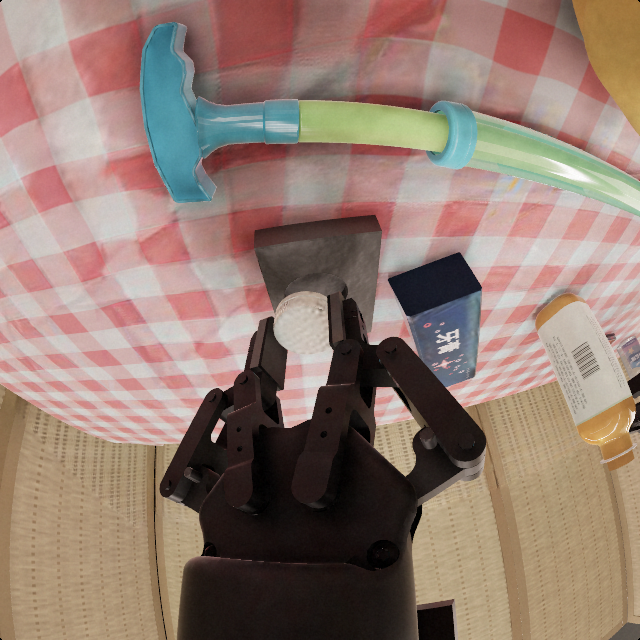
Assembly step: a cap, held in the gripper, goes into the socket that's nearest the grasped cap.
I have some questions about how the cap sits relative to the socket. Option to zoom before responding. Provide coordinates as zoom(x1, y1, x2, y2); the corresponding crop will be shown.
zoom(250, 210, 400, 360)
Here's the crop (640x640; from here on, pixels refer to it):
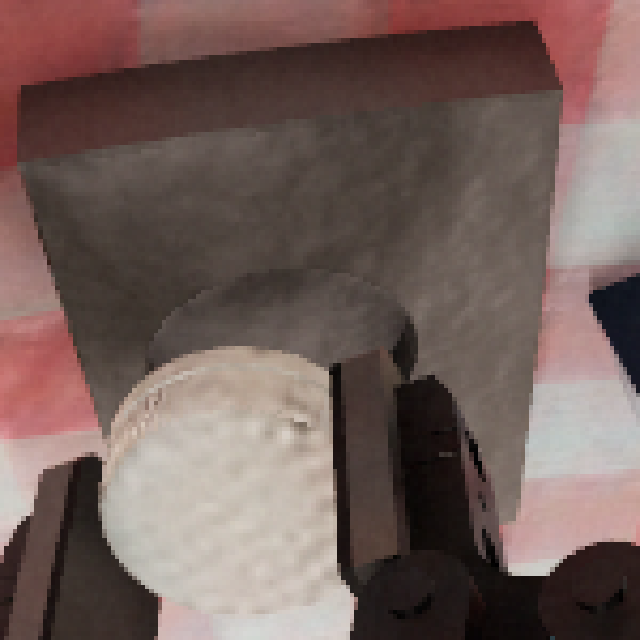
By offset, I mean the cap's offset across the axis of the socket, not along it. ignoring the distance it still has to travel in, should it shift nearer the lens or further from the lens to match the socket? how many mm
further from the lens, 7.0 mm
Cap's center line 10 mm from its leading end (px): (241, 507)
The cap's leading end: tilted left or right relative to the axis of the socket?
Right
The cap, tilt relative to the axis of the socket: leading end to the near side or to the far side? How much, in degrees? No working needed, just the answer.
Far side, 15 degrees
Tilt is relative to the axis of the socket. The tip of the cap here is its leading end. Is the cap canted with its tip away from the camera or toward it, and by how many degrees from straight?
Tip away from the camera, 15°
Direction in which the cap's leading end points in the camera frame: [0.01, -0.66, 0.76]
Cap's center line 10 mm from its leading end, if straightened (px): (252, 520)
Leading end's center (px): (244, 456)
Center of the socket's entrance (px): (281, 364)
